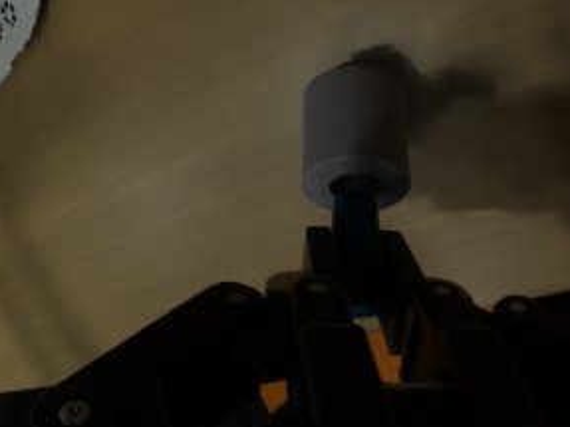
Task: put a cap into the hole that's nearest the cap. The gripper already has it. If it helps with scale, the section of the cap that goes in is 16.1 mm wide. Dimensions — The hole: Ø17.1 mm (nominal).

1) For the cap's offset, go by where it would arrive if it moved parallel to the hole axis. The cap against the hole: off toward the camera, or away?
toward the camera
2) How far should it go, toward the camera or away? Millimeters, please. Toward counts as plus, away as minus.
-2.0 mm
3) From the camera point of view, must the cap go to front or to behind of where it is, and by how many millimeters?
To behind, 2.0 mm
